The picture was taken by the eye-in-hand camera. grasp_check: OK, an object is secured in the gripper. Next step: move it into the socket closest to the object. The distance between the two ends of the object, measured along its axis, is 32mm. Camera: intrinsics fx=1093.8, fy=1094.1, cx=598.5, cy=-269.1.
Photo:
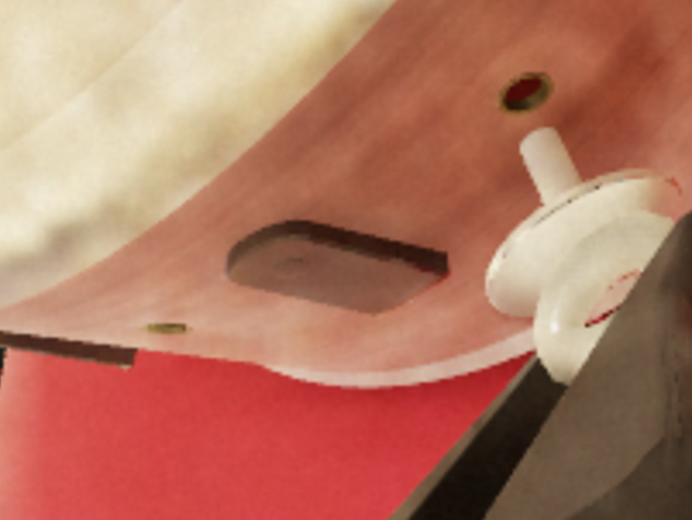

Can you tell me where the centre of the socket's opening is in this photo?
(526, 95)

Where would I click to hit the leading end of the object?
(538, 141)

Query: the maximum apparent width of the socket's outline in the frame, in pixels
47 px

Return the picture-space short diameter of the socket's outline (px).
29 px

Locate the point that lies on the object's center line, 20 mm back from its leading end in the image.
(601, 273)

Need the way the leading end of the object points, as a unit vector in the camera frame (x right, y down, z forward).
[-0.43, -0.55, 0.72]

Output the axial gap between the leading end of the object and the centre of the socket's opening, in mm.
2.8 mm

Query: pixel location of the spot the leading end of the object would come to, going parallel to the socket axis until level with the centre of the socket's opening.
(532, 125)

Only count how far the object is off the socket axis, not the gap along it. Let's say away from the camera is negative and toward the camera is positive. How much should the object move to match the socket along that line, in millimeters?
+6.7 mm

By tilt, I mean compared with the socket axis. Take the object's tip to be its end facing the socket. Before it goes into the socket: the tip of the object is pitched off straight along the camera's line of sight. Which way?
Toward the lens

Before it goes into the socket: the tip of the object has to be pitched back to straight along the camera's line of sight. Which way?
Away from the lens

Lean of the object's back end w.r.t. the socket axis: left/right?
Right

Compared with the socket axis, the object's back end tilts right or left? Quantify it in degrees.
Right, 3 deg
